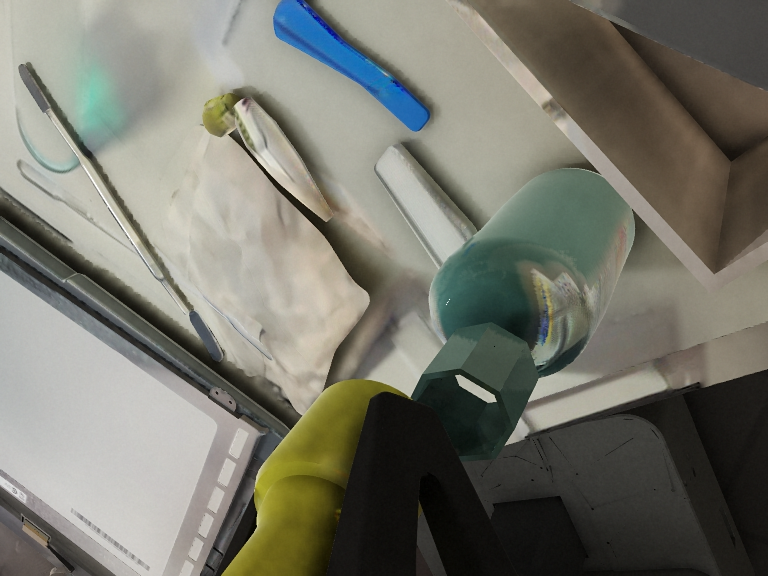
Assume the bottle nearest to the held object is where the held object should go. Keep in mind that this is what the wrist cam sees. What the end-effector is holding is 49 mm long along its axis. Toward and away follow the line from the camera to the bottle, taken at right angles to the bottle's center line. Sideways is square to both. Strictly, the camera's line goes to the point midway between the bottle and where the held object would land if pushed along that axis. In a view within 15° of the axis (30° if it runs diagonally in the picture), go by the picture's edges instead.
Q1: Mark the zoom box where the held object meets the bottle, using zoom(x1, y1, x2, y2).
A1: zoom(220, 176, 620, 576)
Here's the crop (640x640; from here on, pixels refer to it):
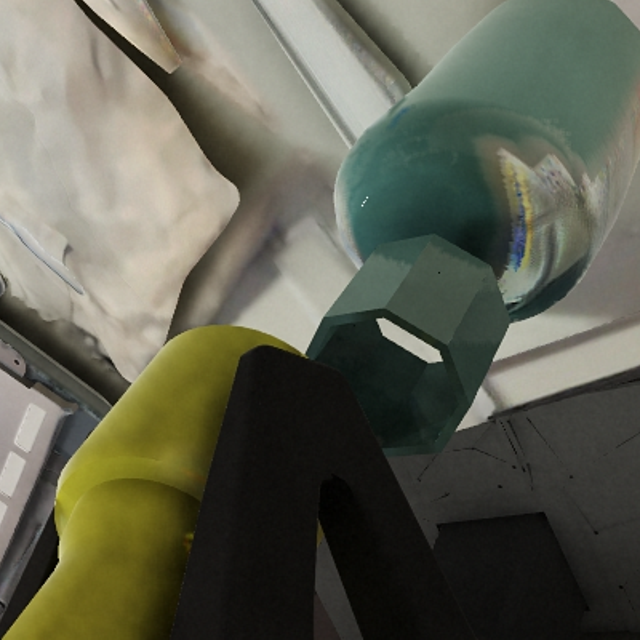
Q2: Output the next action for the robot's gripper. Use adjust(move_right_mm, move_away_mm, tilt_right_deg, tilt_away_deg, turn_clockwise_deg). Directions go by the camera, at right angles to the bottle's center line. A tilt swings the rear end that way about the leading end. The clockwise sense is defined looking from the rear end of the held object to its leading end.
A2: adjust(11.3, -5.6, -2, -1, 0)
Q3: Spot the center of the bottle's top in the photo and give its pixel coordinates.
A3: (382,385)
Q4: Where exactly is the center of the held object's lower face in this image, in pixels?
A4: (254,416)
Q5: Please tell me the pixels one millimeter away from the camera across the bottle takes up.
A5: 5.9
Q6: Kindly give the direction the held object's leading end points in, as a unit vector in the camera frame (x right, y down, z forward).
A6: [0.40, -0.42, 0.82]
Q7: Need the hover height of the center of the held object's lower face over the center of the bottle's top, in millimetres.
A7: 13
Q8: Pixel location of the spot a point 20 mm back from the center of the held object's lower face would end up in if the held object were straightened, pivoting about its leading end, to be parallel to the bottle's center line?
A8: (178,517)
